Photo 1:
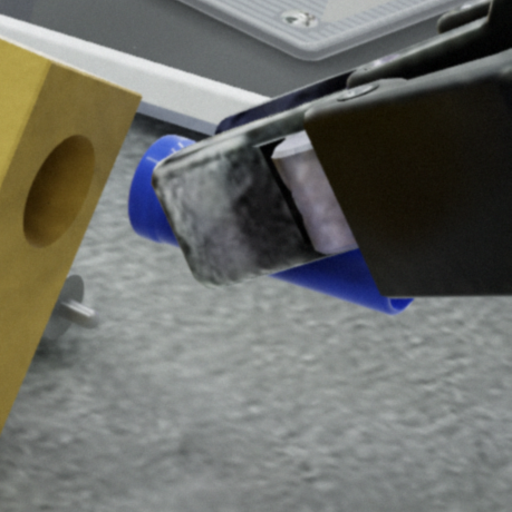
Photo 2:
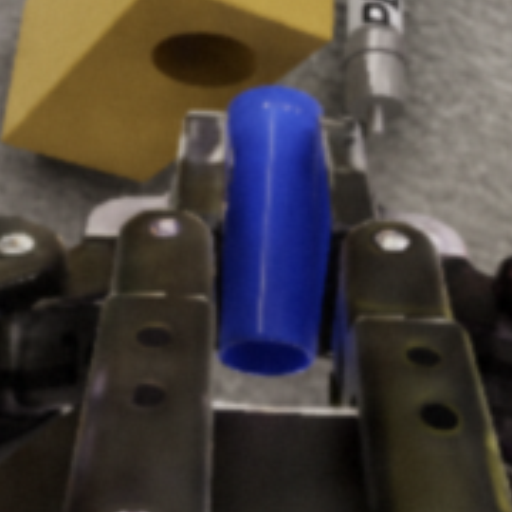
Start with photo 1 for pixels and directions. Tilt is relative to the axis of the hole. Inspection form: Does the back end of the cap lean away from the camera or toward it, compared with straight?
The back end leans 3° toward the camera.
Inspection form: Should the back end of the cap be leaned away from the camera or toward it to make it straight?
The back end should be leaned 3° away from the camera.
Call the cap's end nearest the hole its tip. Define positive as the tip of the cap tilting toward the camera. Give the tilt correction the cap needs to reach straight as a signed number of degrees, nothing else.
3
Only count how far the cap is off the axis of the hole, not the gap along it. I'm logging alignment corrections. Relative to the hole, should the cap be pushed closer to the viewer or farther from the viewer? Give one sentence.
It should be pushed closer to the viewer.
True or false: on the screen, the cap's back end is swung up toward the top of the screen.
True
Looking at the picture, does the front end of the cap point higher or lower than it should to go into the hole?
lower
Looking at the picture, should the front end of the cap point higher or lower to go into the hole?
higher
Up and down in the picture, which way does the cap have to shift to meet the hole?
Down
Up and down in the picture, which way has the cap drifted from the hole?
Up
